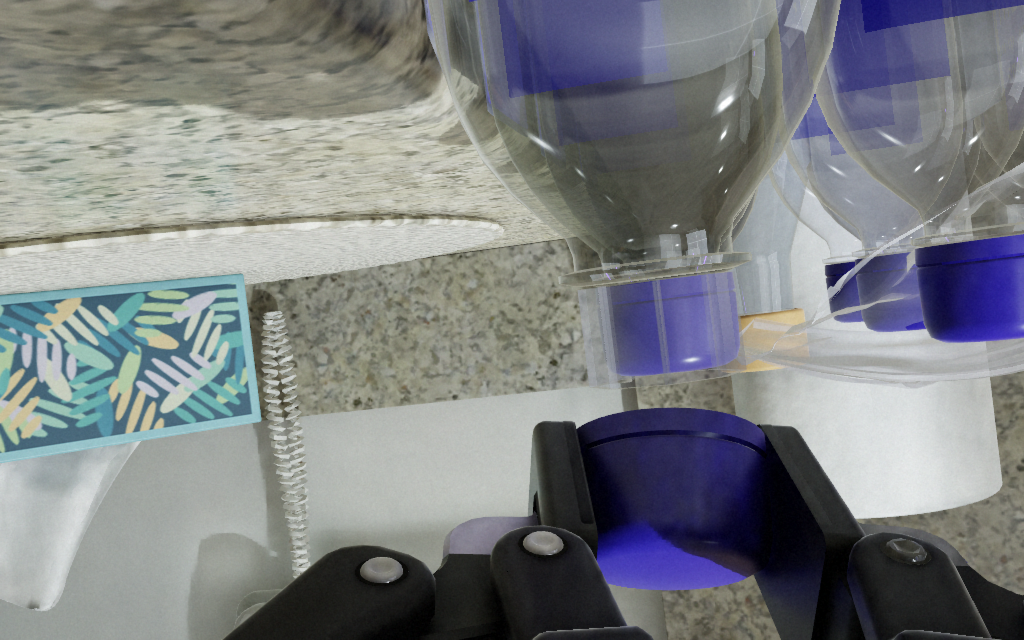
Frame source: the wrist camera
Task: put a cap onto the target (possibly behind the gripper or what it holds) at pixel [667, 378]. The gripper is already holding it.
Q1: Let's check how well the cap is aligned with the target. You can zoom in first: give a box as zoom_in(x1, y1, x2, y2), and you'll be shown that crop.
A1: zoom_in(480, 300, 810, 630)
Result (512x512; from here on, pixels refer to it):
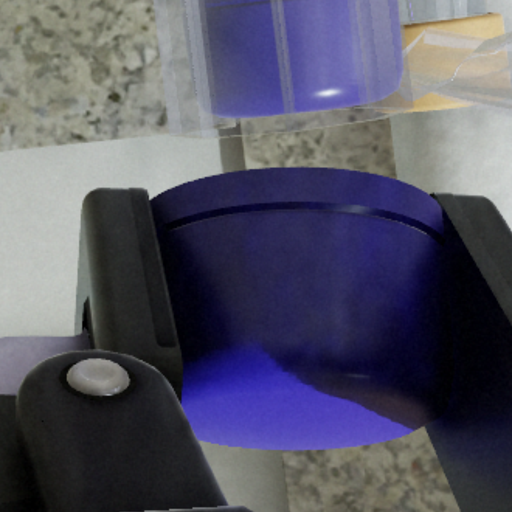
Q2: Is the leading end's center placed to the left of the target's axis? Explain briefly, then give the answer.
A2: Leading end at (287, 223), target at (290, 122)
Gap along the axis ≈ 9.4 mm
Pushed straight on, it lands at (275, 131)
Its miss has a component of 15.6 px to the left
Scale that way ≈ 9.77 px/mm
Offset = 15.6 / 9.77 = 1.6 mm
So: yes
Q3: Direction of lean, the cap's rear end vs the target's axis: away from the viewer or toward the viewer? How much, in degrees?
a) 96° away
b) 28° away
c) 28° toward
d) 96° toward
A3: c
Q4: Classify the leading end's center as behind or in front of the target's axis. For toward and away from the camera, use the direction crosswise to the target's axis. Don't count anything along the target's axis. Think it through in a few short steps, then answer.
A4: Leading end at (287, 223), target at (290, 122)
Gap along the axis ≈ 9.4 mm
Pushed straight on, it lands at (275, 131)
Its miss has a component of 7.3 px toward the viewer
Scale that way ≈ 0.79 px/mm
Offset = 7.3 / 0.79 = 9.2 mm
So: in front
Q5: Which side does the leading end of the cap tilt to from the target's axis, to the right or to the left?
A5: right
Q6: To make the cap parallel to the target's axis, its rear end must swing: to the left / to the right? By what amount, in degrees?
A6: 4° right
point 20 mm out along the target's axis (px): (313, 309)
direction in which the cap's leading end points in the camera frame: [0.02, -0.89, 0.45]
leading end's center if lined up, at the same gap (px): (301, 209)
